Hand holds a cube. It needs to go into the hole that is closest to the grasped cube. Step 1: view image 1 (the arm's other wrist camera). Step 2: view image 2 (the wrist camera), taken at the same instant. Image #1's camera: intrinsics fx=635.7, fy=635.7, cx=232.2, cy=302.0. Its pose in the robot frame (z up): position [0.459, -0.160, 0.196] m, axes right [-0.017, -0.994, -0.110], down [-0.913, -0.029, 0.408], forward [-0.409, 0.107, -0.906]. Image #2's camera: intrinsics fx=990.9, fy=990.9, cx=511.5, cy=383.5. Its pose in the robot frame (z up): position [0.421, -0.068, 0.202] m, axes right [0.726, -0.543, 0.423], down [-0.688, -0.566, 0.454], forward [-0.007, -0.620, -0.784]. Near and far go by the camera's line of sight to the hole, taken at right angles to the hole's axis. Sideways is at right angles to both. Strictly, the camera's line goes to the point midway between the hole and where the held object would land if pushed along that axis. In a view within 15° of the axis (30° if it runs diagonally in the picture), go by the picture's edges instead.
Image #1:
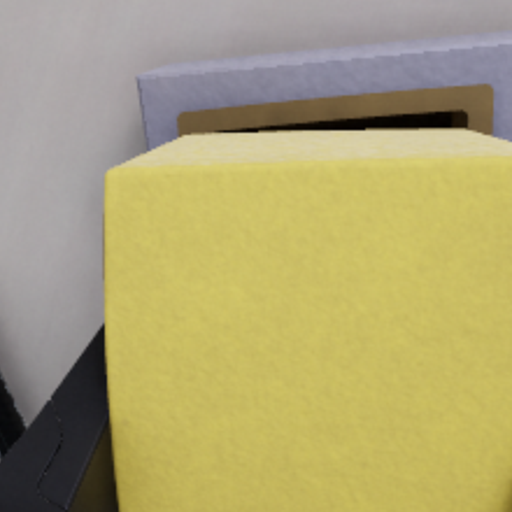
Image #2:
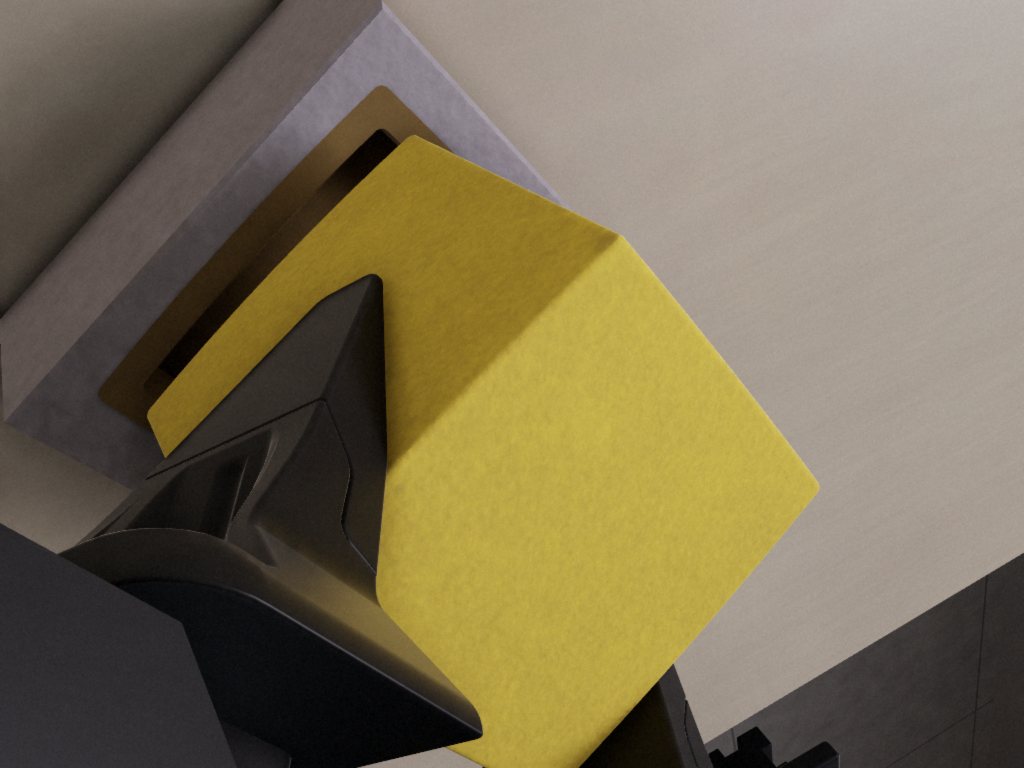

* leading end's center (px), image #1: (317, 268)
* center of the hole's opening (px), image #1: (332, 247)
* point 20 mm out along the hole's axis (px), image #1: (335, 276)
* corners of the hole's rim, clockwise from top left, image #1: (194, 131), (470, 108), (458, 352), (221, 359)
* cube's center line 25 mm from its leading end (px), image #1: (317, 305)
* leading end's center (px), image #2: (400, 379)
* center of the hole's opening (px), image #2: (381, 353)
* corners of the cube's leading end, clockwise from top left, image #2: (407, 122), (609, 354), (394, 589), (134, 412)
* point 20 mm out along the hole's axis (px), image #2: (418, 403)
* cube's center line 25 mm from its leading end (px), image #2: (463, 441)
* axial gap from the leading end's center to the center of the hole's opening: 17 mm
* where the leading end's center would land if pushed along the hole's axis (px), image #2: (370, 339)
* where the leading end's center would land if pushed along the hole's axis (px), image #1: (316, 244)

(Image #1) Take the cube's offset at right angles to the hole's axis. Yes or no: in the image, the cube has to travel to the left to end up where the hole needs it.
No

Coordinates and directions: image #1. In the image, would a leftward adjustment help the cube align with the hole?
No

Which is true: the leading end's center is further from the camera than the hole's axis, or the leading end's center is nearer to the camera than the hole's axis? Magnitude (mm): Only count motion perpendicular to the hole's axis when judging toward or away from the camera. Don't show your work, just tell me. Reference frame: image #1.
nearer, 1 mm

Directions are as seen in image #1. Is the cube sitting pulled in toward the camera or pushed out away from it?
Pulled in toward the camera, 1 mm.

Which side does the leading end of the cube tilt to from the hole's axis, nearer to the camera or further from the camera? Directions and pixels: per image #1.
further

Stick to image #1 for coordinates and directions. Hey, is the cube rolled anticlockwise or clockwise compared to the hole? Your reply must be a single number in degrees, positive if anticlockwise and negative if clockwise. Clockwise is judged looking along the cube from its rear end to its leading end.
-3

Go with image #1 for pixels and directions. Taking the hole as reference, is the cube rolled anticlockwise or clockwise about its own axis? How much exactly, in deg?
clockwise, 3°

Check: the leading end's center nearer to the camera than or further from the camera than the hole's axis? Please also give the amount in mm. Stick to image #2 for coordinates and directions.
nearer, 4 mm

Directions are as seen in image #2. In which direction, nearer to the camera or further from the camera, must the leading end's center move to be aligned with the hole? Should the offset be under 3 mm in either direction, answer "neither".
further
